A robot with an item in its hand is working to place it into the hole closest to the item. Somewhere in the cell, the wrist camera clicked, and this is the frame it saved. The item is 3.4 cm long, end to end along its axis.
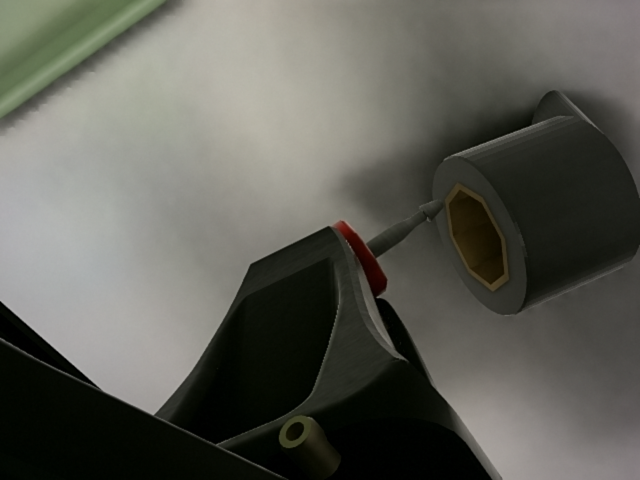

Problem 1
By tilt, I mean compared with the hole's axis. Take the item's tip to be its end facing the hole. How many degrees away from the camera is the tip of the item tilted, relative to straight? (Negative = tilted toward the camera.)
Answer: -10°

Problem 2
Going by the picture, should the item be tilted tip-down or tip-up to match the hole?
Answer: tip-down

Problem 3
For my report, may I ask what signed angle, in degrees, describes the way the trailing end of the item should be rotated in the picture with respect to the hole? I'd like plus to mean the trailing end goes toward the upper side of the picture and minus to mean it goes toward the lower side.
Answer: +12°

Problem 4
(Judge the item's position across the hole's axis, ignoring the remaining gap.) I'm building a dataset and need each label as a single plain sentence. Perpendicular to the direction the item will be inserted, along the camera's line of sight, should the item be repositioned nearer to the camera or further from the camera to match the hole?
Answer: It should be repositioned further from the camera.

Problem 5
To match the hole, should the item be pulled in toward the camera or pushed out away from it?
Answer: Pushed out

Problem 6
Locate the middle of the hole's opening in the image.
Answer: (475, 237)

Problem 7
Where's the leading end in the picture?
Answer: (441, 202)

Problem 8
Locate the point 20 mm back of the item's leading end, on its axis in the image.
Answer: (365, 254)

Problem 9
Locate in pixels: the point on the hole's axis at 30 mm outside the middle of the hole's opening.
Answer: (354, 286)

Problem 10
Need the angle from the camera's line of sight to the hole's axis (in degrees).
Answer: 65°

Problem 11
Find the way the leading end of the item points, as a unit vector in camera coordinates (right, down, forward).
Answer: [0.83, -0.56, 0.07]

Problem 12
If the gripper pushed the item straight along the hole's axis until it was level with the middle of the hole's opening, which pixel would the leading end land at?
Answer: (465, 193)

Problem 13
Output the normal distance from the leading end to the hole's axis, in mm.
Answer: 11 mm
